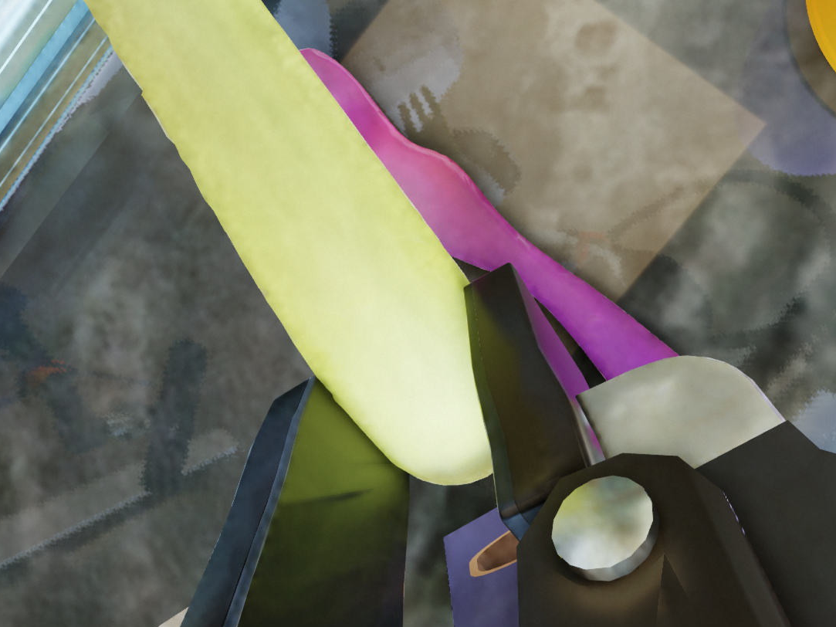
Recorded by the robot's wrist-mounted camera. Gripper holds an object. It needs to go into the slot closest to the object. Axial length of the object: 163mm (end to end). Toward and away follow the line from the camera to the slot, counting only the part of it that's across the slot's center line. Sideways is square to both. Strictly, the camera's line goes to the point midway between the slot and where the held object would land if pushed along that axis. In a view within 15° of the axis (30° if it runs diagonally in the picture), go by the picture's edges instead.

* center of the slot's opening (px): (541, 529)
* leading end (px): (493, 469)
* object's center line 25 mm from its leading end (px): (398, 337)
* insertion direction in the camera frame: [0.48, 0.79, 0.38]
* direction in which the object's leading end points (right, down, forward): [0.49, 0.79, 0.36]
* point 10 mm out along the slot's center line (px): (512, 489)
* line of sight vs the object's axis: 51°
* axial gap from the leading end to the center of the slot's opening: 18.3 mm
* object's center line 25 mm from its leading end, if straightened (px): (399, 339)
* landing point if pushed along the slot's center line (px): (550, 546)
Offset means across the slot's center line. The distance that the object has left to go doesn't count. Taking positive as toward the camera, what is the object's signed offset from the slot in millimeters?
+3.5 mm
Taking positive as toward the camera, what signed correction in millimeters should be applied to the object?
-3.5 mm
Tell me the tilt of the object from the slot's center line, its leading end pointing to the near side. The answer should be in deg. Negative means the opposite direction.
1
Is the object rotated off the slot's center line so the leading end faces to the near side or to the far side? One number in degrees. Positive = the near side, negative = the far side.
1
